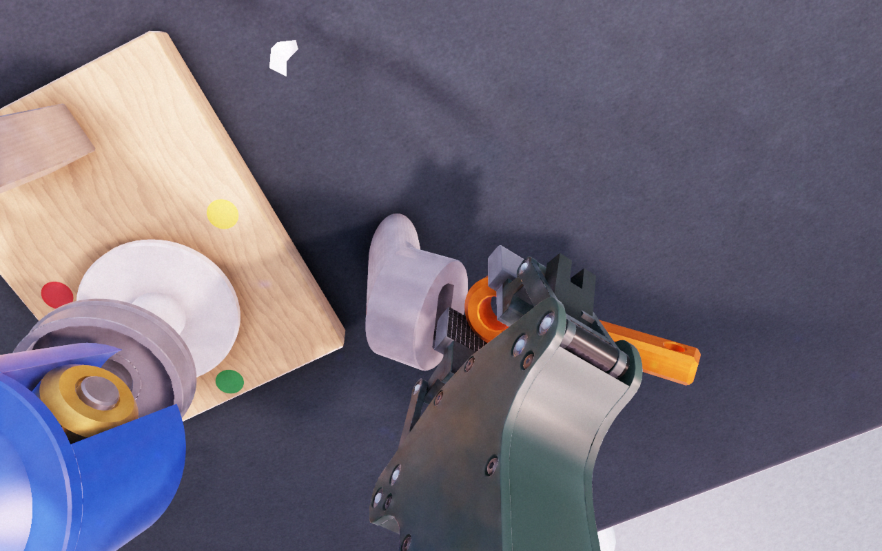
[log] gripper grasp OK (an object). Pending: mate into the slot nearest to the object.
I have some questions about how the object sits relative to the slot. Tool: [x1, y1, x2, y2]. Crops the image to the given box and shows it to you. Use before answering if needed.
[410, 110, 740, 440]
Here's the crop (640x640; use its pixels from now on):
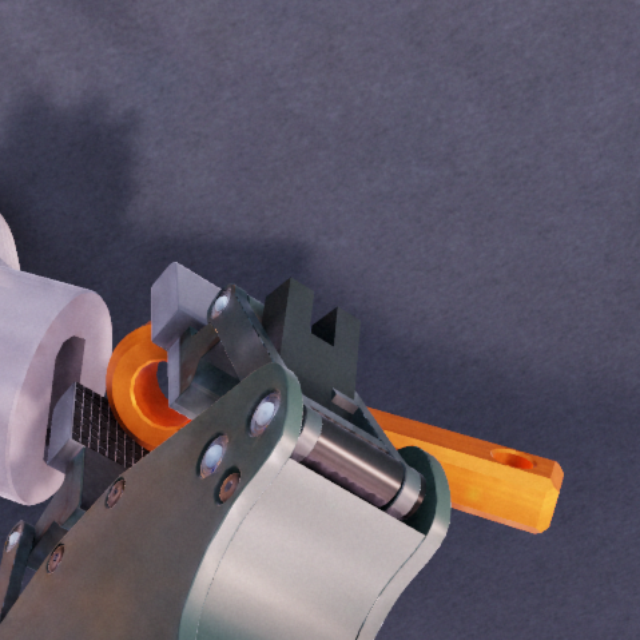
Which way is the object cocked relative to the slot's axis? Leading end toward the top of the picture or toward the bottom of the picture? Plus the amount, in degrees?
0°
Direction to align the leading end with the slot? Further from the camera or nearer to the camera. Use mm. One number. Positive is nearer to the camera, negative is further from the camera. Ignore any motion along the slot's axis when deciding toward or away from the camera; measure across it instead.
-4.7
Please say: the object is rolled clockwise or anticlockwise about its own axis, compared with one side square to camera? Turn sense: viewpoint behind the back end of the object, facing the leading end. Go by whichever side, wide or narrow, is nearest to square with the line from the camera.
Anticlockwise
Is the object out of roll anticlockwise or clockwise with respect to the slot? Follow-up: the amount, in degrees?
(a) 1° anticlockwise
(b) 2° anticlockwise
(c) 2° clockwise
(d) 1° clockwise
c
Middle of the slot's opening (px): (64, 398)
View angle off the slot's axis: 68°
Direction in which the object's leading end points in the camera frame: [-0.88, -0.25, 0.41]
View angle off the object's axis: 69°
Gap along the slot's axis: 9.8 mm
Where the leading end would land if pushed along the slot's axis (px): (69, 353)
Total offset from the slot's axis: 10.0 mm
